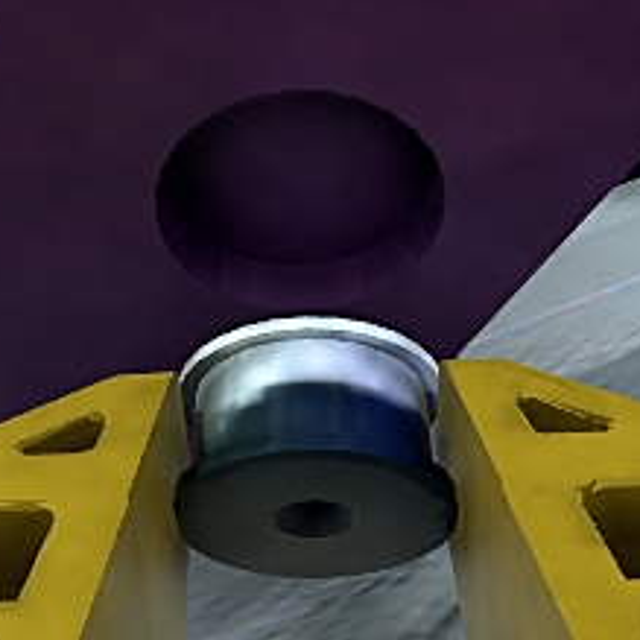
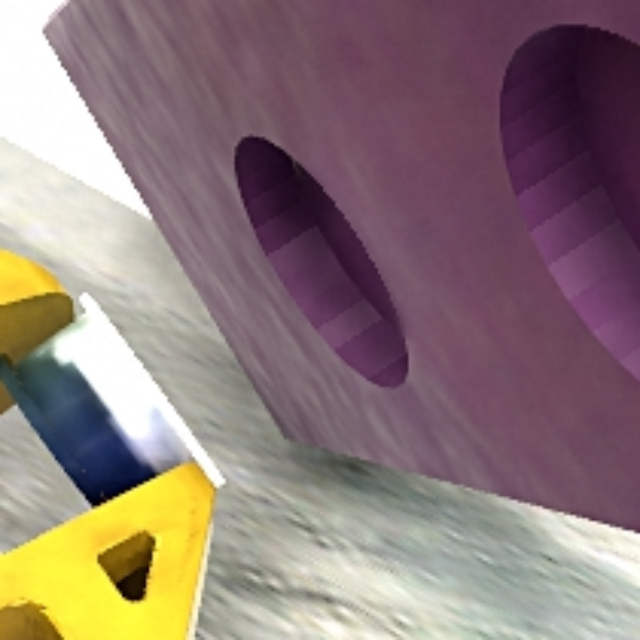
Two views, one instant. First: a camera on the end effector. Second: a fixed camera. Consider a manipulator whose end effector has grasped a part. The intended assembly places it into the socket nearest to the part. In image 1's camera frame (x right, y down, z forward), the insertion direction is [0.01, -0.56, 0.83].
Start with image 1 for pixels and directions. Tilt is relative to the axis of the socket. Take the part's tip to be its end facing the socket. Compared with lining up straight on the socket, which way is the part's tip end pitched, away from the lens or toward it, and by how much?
Toward the lens, 9°
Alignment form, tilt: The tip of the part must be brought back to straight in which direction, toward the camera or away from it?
The tip must be brought back 9° away from the camera.
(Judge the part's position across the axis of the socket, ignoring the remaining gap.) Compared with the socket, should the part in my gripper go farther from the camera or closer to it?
It should go closer to the camera.
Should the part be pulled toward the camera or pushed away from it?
pulled
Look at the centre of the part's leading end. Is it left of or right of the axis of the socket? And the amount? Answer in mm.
right, 0.1 mm
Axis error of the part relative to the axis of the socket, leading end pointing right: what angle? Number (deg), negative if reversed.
1
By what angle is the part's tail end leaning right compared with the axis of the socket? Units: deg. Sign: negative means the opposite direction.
-1
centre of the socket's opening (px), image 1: (299, 208)
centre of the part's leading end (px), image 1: (309, 392)
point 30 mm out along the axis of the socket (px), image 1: (313, 481)
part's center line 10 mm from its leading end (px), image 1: (313, 509)
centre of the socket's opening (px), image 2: (318, 266)
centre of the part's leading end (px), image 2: (156, 388)
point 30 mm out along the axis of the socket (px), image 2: (52, 437)
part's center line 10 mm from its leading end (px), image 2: (69, 450)
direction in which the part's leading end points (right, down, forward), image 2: [0.80, -0.59, 0.08]
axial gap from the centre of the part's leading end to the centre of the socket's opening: 19.0 mm
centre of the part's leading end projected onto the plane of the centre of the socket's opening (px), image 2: (318, 283)
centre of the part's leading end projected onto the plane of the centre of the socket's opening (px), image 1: (301, 235)
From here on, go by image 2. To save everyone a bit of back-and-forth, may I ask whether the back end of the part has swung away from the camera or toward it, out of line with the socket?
Away
